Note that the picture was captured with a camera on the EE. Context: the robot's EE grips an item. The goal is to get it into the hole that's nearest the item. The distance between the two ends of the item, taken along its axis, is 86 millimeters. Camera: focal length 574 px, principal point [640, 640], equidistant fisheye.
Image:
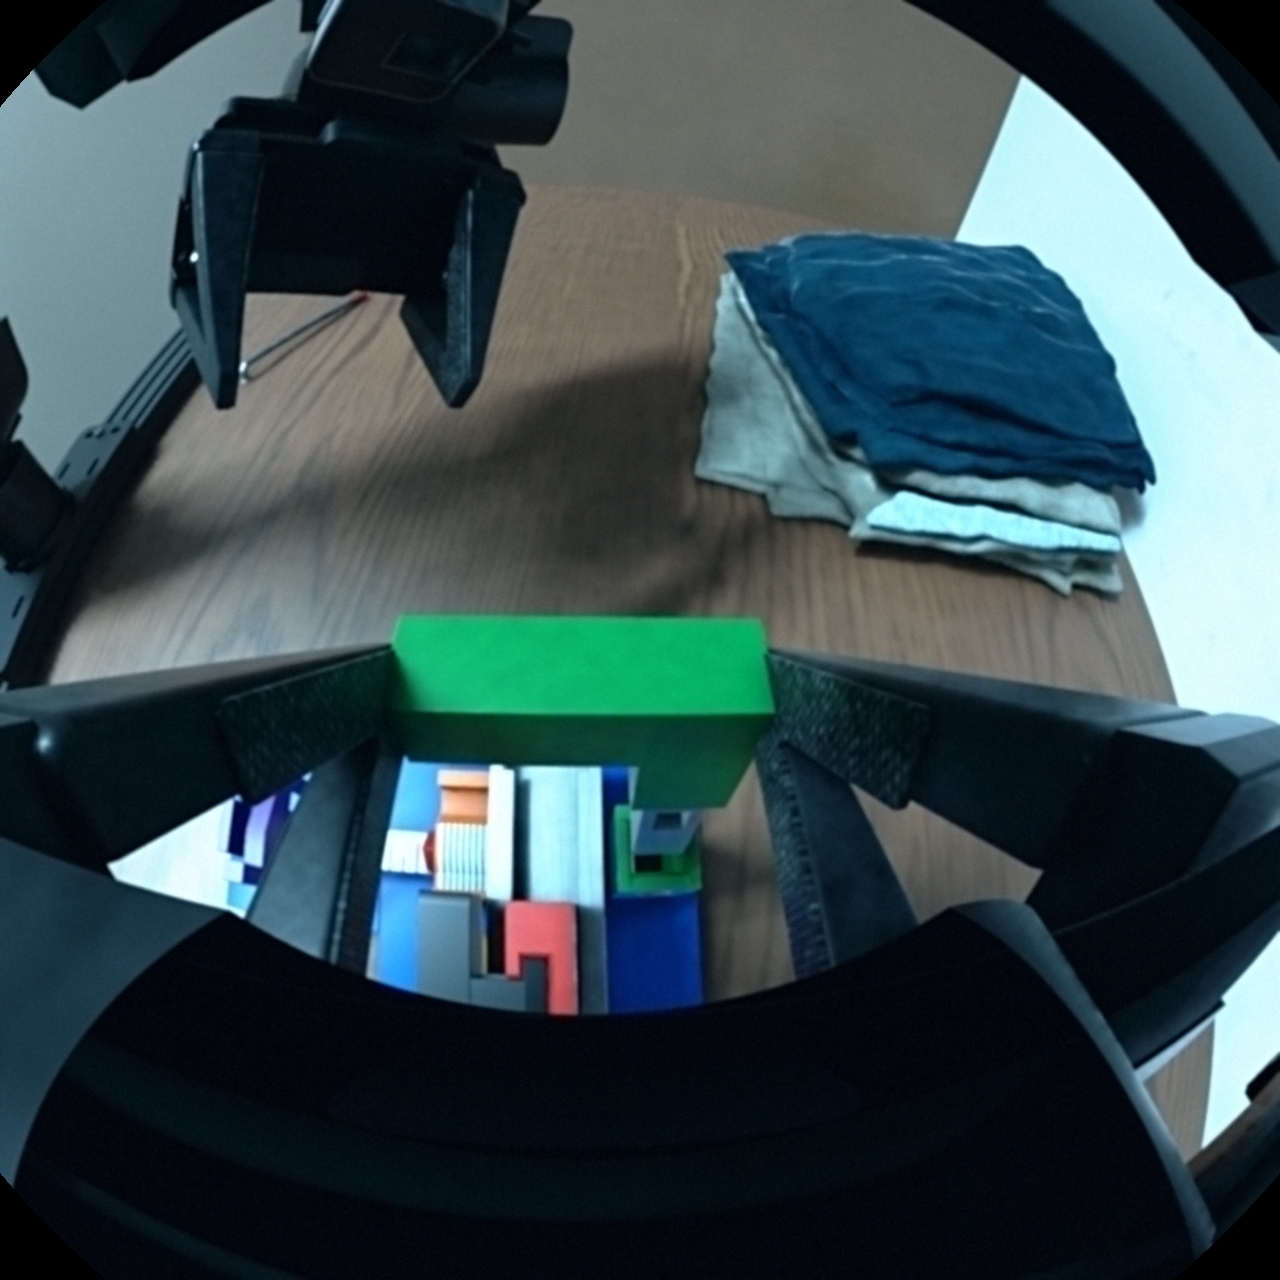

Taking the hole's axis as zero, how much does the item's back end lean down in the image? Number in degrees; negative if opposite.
-9.5
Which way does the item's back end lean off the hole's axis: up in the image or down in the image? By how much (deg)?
Up, 9.5 degrees
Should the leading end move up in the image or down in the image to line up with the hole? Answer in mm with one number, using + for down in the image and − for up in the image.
2.6
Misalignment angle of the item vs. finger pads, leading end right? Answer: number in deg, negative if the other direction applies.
0.1
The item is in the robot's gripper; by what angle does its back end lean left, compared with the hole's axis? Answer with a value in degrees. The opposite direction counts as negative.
0.7
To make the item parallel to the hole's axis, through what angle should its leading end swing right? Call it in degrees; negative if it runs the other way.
-0.7
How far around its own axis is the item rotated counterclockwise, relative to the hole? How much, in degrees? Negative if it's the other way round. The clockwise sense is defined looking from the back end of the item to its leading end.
-0.2
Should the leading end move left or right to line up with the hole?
Right
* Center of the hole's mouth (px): [658, 847]
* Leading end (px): [654, 836]
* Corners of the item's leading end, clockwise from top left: [633, 817], [673, 816], [676, 854], [634, 856]
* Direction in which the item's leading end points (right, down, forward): [-0.08, 0.60, 0.79]
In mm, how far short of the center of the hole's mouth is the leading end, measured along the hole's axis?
Unclear from nearly end-on: about 0 to 18 mm. A look from the side would help.
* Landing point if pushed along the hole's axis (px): [652, 838]
